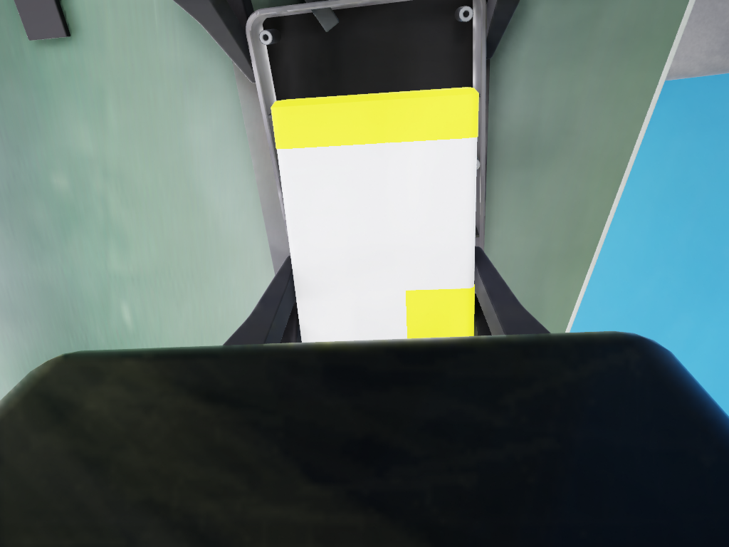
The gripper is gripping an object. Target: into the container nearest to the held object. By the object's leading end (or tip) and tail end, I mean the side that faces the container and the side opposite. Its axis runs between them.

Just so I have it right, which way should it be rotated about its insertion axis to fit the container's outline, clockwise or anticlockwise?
Anticlockwise
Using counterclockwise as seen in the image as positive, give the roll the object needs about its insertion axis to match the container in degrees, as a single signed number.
1.9
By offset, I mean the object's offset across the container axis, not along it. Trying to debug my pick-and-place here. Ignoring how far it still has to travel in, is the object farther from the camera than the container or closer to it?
Closer
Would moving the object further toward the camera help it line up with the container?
No
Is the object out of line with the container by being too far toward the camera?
Yes
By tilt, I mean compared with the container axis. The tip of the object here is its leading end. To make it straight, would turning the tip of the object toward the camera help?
Yes
